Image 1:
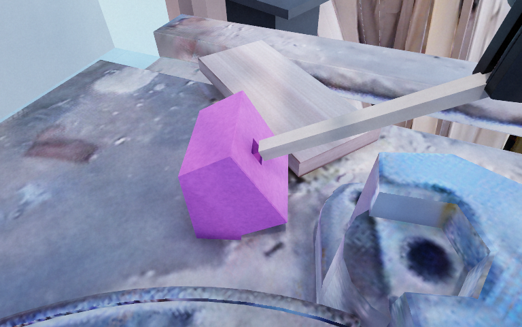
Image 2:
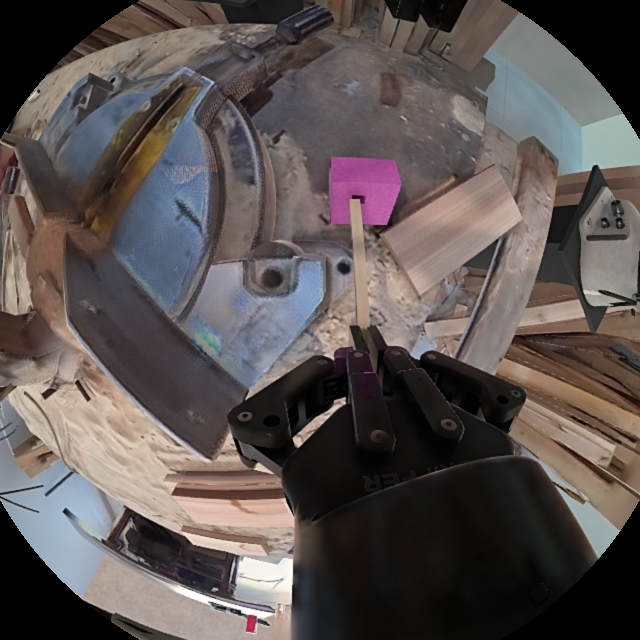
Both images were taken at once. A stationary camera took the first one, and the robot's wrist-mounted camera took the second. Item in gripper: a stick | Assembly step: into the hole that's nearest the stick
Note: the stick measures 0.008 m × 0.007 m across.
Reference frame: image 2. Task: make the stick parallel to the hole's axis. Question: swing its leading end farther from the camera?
yes
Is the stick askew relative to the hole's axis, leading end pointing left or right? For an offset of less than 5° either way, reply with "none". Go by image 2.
none
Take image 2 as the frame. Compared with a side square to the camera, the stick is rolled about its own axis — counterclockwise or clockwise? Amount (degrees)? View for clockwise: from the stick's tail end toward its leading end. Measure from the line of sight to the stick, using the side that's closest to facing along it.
Unclear from this view: somewhere between 21° clockwise and 16° counterclockwise. I'd look again from closer, or from another side.
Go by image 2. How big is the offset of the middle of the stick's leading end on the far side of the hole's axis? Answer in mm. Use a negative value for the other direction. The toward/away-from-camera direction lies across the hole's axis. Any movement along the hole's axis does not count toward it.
-3.4
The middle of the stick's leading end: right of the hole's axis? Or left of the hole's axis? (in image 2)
left
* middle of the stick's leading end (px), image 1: (261, 150)
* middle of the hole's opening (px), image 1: (257, 151)
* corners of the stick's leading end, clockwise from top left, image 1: (259, 140), (264, 150), (264, 161), (258, 151)
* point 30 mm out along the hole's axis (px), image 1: (310, 131)
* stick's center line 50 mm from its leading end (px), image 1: (362, 120)
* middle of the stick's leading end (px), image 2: (354, 201)
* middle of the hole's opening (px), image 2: (358, 199)
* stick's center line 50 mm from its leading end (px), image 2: (359, 259)
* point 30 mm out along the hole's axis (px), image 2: (362, 229)
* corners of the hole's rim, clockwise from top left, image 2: (352, 195), (366, 195), (364, 203), (351, 203)
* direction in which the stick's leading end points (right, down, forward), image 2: [-0.02, -0.99, 0.14]
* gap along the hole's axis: 4.5 mm
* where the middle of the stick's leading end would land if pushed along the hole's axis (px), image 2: (353, 197)
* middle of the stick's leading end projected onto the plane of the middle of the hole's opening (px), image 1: (254, 153)
